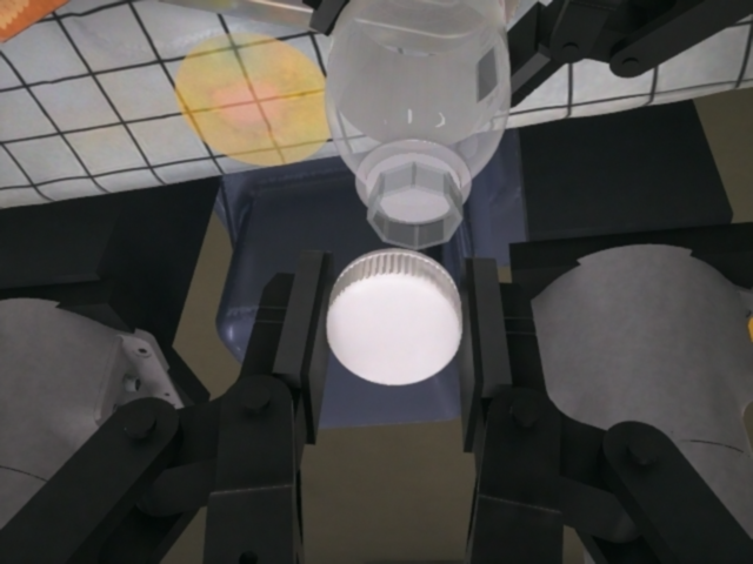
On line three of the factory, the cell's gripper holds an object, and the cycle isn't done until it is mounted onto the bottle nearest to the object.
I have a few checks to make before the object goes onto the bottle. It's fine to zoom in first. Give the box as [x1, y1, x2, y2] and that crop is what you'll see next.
[250, 80, 540, 370]
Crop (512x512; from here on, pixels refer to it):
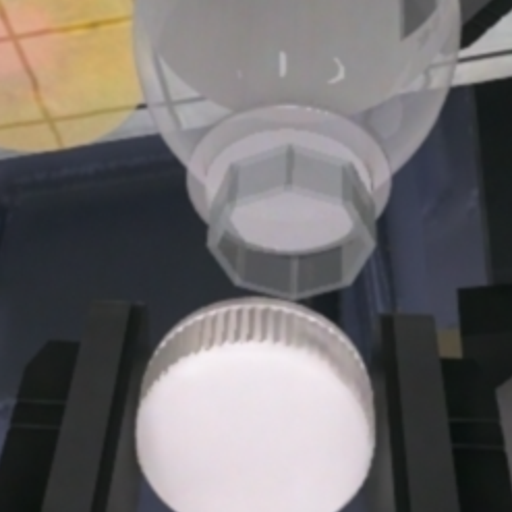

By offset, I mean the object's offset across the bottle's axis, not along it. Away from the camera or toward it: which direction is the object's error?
Toward the camera.

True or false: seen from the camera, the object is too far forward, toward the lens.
True

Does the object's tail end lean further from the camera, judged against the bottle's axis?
No

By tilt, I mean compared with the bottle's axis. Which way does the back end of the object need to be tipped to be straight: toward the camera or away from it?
The back end needs to be tipped away from the camera.

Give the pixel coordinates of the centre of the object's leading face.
(256, 395)

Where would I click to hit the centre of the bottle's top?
(291, 244)

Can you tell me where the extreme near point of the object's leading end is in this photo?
(261, 295)

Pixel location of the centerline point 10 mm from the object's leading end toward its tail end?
(254, 439)

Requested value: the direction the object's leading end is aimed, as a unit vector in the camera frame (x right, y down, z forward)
[0.06, -0.51, 0.86]

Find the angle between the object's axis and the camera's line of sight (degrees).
32.7°

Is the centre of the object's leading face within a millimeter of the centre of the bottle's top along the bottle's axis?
No

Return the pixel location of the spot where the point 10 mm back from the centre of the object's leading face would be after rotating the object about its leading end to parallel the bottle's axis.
(253, 460)
